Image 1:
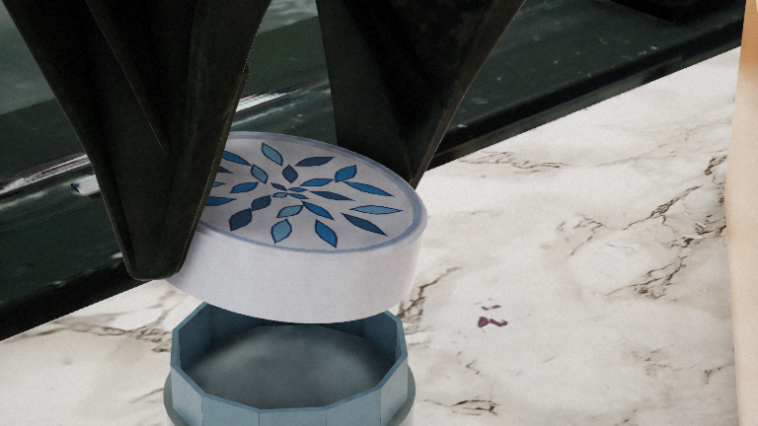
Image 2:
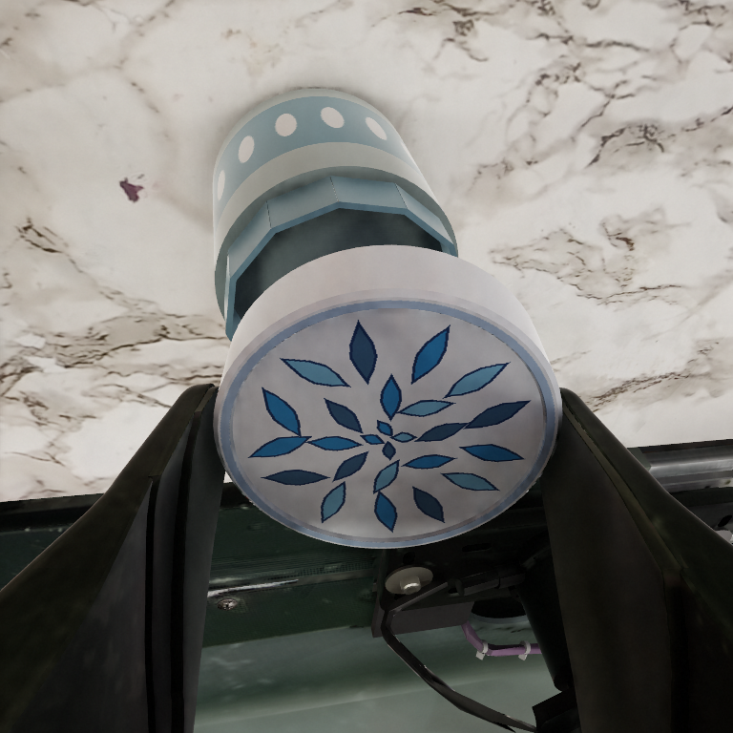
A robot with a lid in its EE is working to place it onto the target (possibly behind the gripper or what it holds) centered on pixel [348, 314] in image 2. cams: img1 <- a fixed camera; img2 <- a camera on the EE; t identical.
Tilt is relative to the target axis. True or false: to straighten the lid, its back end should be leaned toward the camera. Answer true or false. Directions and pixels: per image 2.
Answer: false

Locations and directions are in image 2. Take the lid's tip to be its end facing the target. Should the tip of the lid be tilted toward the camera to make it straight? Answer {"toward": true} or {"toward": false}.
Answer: {"toward": true}

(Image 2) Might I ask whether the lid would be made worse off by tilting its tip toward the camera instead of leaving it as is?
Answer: No

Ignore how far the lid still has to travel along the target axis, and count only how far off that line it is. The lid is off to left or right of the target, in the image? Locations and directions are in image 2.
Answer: Right

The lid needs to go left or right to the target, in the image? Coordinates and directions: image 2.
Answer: Left

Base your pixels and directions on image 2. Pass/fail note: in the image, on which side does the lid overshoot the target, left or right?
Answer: Right

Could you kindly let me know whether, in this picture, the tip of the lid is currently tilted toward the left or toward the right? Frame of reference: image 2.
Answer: The tip is tilted toward the right.

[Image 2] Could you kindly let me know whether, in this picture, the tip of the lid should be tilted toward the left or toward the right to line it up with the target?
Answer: The tip should be tilted toward the left.

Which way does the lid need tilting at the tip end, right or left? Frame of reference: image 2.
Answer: Left
